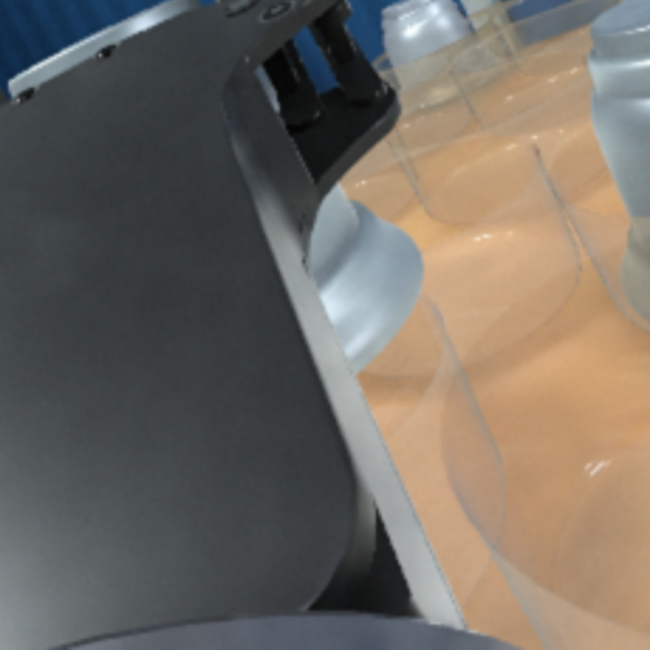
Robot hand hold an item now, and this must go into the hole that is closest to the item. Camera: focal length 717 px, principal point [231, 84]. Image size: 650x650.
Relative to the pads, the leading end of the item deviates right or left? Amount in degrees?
0 deg

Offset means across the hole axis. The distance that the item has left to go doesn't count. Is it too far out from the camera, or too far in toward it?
Too far in toward the camera, 8 mm.

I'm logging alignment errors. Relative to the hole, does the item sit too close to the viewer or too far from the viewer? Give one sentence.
It sits too close to the viewer.

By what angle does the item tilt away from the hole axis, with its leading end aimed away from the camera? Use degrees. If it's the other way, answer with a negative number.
0

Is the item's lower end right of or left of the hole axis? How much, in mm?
right, 5 mm

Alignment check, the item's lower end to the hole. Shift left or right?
left

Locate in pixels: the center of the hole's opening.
[260, 385]

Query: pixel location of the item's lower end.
[253, 331]

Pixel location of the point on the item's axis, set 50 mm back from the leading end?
[162, 155]

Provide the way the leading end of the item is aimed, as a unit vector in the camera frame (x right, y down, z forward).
[0.45, 0.89, 0.09]

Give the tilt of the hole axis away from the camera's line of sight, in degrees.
64 deg

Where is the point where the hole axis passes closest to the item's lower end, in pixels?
[231, 330]

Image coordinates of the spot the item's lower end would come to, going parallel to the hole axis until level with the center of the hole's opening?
[282, 388]
